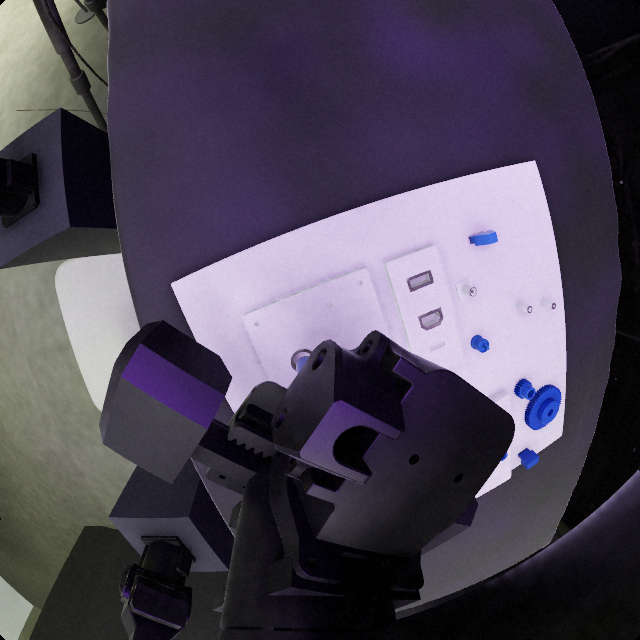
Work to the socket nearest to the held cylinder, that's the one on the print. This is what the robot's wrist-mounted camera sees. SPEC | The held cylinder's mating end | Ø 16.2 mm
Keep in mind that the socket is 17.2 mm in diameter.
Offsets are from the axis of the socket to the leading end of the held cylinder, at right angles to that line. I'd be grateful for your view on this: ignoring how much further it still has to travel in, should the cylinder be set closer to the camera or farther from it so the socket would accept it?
farther
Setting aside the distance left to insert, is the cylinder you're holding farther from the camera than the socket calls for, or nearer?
Nearer
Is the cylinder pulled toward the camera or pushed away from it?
pulled
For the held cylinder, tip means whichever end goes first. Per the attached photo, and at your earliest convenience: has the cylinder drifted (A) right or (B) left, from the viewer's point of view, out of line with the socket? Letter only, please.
A
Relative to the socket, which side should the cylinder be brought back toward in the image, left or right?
Left
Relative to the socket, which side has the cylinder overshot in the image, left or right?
Right
